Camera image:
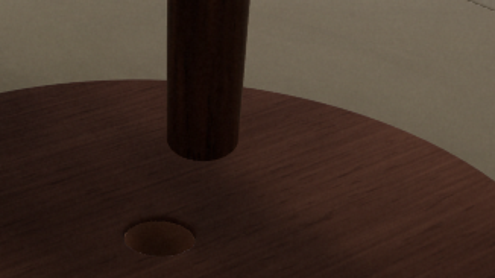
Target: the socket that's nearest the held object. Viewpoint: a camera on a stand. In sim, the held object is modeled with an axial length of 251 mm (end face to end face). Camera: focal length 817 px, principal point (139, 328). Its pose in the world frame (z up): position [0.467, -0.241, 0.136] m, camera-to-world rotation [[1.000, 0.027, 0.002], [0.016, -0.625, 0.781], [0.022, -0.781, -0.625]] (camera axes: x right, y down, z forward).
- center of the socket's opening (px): (159, 234)
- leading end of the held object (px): (202, 141)
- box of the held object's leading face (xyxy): [166, 120, 238, 163]
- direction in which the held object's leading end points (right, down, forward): [0.02, 0.67, 0.75]
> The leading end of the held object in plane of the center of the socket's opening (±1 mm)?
no
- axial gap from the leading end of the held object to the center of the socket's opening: 17 mm
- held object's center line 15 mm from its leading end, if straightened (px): (209, 52)
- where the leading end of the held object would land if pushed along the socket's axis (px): (195, 229)
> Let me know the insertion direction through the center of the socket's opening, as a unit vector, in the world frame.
[0.00, 0.00, -1.00]
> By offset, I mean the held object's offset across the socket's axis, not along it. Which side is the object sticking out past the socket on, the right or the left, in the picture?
right
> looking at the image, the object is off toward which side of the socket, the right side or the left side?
the right side
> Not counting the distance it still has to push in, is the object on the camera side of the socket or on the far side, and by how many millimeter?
On the far side, 3 mm.
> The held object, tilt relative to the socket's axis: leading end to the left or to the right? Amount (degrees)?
2 deg right
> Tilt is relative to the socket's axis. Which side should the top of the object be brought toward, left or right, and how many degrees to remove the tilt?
Right, 2°
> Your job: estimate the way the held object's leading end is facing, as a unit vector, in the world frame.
[0.04, 0.17, -0.99]
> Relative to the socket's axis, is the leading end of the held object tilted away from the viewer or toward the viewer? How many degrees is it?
10 deg away
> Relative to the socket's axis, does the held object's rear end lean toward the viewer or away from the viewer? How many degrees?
10 deg toward
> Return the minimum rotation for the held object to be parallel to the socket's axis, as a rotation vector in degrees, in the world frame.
[-10, 2, 0]
